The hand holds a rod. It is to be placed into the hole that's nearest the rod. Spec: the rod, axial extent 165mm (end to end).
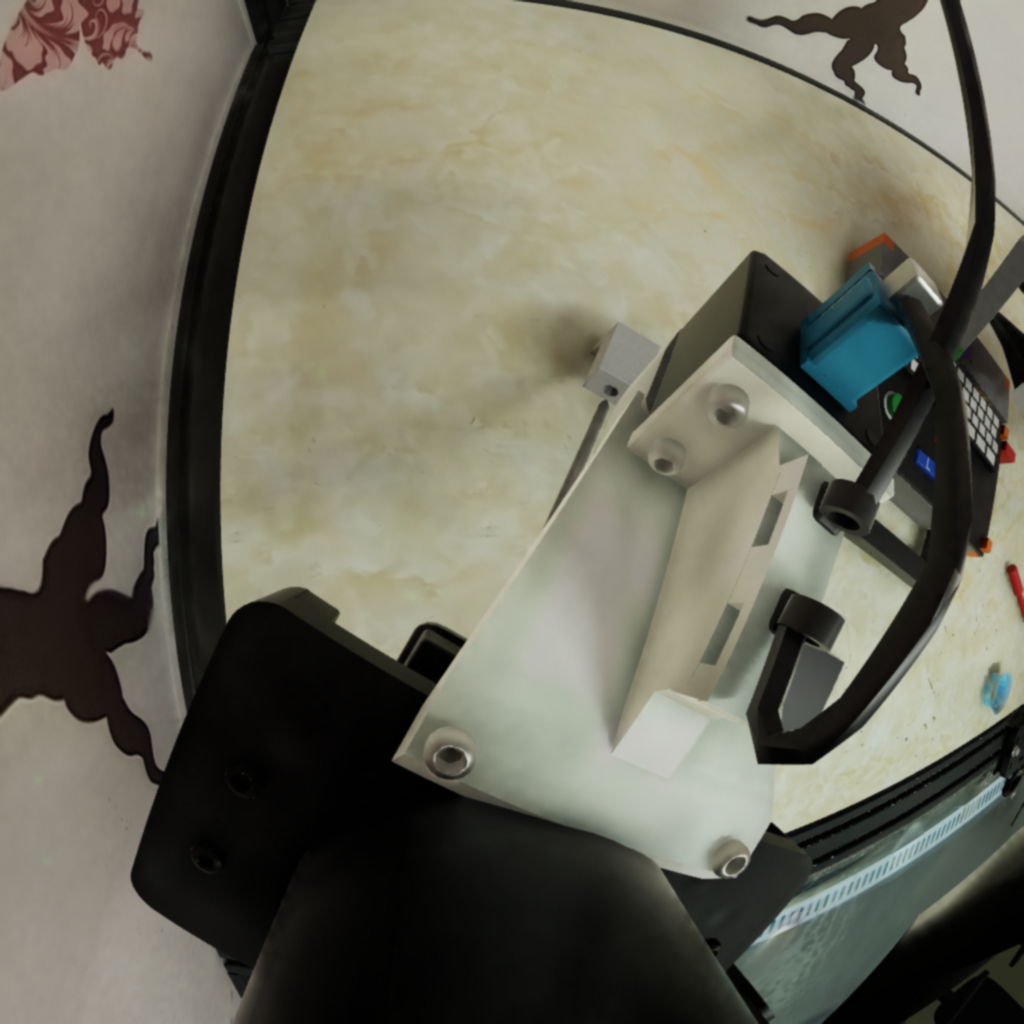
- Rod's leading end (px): (606, 401)
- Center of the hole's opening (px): (609, 390)
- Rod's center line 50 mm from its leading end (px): (576, 470)
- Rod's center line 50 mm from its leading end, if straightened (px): (571, 487)
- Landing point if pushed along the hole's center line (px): (609, 393)
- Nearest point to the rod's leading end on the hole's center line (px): (606, 398)
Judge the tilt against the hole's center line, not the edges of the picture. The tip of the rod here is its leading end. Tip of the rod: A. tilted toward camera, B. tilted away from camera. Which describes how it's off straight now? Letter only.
B
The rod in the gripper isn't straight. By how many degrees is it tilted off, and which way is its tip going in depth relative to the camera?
16°, tip away from the camera
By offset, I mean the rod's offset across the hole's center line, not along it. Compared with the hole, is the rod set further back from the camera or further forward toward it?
Further back
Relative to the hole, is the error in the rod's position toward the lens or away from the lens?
Away from the lens
